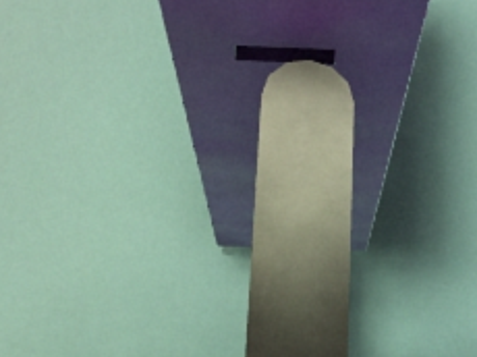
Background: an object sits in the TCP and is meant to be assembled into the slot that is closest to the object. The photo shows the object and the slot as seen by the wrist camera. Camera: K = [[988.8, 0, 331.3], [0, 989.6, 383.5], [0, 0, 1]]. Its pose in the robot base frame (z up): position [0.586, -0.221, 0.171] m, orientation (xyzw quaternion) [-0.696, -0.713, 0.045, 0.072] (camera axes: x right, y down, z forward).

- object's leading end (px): [308, 65]
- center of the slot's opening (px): [284, 54]
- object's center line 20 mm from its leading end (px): [301, 233]
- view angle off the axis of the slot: 62°
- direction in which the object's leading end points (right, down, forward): [0.03, -0.94, 0.34]
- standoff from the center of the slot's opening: 2.2 mm
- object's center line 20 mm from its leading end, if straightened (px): [303, 247]
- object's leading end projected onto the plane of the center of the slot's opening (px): [309, 46]
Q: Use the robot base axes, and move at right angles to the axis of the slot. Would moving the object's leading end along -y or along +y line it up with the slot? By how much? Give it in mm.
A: 2.6 mm -y
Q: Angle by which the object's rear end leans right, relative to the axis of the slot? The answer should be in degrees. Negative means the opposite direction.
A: -1
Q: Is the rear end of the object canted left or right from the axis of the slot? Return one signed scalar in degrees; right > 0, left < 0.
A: -1
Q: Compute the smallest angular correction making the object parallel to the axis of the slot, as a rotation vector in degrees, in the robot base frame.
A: [0, 10, 1]
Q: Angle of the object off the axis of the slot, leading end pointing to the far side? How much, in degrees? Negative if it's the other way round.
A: 10
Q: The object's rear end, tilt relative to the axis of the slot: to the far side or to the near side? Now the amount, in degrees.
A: 10° to the near side
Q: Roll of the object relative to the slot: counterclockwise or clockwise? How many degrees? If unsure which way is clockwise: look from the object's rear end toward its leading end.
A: 5° clockwise
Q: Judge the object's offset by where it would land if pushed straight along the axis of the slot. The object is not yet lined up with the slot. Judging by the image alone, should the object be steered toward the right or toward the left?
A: Toward the left
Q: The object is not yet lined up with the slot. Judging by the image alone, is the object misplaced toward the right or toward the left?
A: Toward the right
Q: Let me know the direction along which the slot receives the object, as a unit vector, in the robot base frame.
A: [-1.00, 0.00, 0.00]
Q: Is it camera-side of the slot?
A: Yes.
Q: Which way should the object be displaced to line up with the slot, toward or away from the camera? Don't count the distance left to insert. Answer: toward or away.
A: away
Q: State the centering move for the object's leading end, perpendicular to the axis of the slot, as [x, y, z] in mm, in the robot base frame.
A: [0.0, -2.6, -2.0]
